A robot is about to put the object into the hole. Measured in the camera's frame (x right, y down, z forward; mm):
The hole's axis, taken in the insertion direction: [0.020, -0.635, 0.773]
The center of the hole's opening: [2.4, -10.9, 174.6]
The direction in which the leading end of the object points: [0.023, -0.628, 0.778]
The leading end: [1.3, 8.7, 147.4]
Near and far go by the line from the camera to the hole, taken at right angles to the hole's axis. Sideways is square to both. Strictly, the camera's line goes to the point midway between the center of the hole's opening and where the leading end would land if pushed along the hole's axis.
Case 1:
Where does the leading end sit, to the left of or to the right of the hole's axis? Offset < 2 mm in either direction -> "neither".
neither
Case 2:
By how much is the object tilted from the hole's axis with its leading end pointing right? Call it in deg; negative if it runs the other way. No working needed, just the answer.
0
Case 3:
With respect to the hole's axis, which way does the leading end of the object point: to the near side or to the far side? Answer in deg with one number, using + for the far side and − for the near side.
1
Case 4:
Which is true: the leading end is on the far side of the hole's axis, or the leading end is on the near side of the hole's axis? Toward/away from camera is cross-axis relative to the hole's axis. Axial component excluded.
near side
